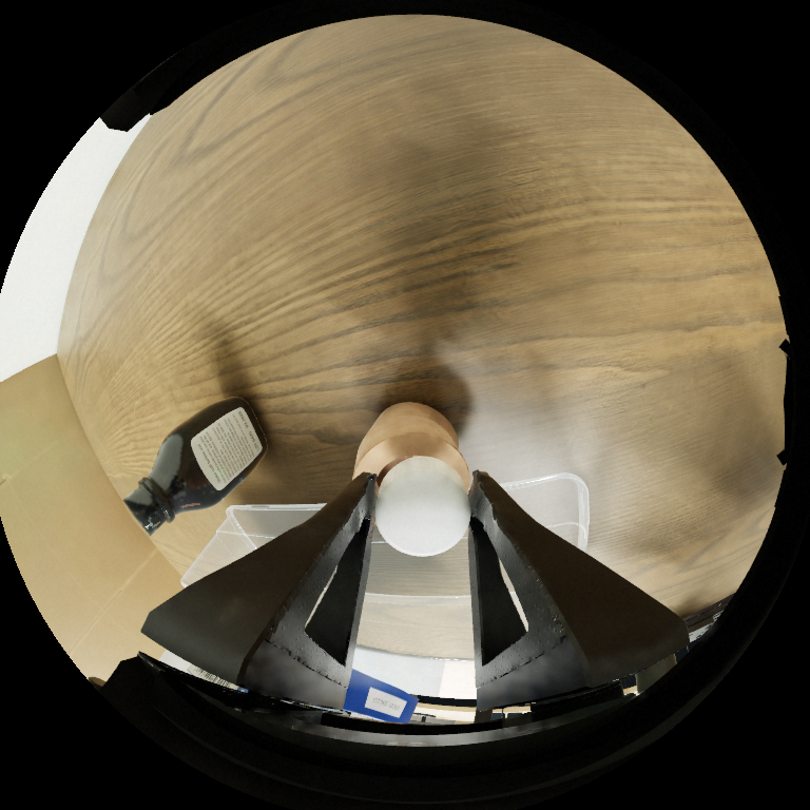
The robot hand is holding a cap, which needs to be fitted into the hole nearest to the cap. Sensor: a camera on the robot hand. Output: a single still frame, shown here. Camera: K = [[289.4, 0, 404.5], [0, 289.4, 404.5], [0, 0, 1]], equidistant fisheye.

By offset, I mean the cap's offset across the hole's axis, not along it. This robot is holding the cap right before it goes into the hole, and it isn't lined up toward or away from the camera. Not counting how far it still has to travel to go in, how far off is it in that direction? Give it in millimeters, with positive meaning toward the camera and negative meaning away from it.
+6 mm
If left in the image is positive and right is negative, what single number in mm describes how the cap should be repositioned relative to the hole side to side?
+4 mm
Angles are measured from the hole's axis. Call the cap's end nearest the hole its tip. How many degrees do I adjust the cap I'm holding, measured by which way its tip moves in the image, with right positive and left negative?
-4.2°
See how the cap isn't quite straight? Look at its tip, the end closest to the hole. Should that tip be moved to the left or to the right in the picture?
Left
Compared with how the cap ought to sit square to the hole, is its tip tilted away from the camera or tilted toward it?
Away from the camera
